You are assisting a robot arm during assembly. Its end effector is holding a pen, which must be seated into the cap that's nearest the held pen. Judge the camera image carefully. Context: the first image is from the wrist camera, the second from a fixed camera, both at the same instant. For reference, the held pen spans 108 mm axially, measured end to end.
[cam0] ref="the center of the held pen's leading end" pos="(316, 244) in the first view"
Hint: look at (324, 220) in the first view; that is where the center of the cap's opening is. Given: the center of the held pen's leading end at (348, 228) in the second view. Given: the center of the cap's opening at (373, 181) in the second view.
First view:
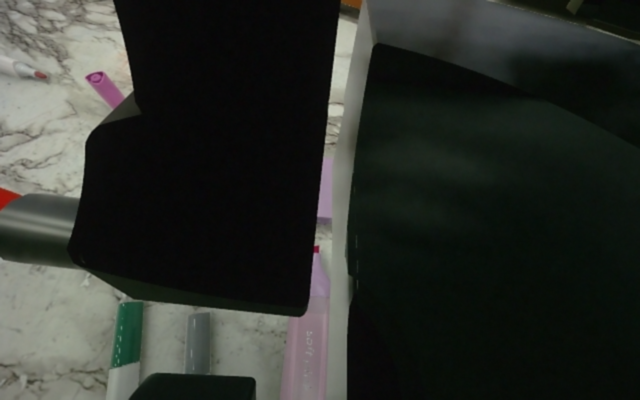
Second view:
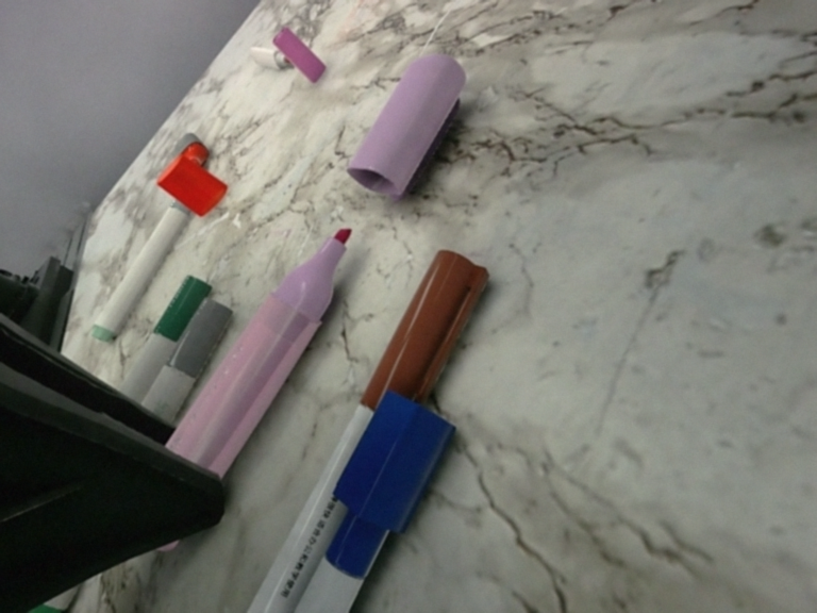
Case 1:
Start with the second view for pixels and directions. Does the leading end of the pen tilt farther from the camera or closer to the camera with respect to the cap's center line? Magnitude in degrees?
farther, 1.2°

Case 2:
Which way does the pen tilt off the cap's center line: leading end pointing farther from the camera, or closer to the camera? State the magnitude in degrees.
farther, 1.2°

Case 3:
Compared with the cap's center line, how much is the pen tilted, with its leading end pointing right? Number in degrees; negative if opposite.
2.9

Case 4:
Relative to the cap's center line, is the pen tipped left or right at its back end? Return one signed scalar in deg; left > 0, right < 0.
2.9

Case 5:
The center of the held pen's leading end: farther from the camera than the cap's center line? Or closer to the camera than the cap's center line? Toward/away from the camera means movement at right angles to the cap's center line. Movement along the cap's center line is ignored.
farther

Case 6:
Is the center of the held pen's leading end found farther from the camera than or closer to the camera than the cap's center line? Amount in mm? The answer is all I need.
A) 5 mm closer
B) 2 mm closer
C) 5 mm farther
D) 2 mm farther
C

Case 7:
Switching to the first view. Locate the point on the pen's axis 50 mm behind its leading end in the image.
(310, 331)

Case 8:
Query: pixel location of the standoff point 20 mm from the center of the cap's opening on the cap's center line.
(322, 250)

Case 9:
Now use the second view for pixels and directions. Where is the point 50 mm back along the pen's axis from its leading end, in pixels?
(260, 360)

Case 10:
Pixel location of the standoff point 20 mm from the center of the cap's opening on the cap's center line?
(341, 235)

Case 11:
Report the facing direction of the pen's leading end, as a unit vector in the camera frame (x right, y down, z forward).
[0.53, -0.84, 0.14]

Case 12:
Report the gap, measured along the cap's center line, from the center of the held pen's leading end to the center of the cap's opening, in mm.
16 mm

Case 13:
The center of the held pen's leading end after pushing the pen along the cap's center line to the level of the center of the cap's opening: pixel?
(372, 186)

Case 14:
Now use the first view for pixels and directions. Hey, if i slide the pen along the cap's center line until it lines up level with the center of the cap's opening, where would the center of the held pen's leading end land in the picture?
(318, 220)

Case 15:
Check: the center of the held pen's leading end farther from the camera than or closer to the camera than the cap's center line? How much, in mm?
farther, 2 mm
